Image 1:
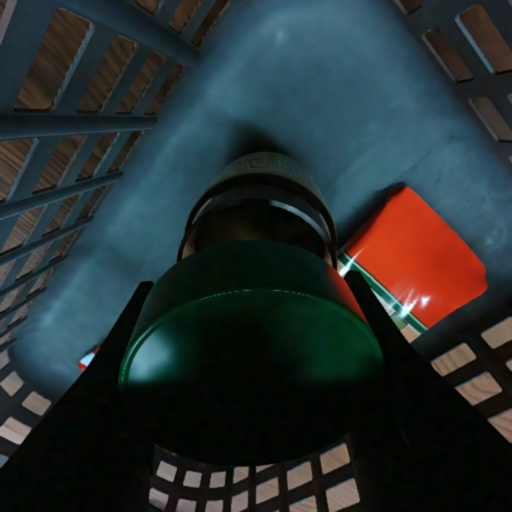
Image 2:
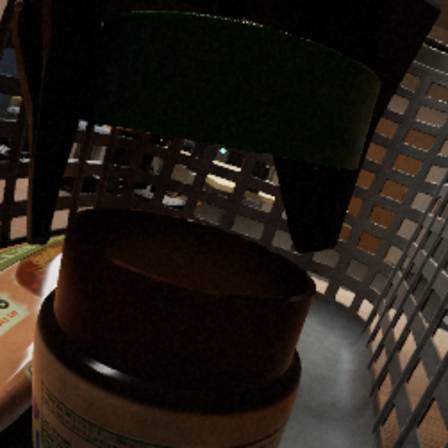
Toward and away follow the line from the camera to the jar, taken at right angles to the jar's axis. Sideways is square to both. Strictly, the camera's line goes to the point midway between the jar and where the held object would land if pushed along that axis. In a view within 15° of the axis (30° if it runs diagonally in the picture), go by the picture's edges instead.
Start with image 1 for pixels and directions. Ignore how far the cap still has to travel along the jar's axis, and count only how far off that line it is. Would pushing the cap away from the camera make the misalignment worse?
Yes
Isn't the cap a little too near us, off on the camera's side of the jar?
No
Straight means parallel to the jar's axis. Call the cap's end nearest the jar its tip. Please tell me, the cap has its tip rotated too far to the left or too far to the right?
Too far to the left.
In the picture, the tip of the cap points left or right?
left
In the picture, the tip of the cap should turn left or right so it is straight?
right
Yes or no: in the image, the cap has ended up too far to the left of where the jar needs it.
No
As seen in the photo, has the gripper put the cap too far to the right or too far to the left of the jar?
It has put it too far to the right.
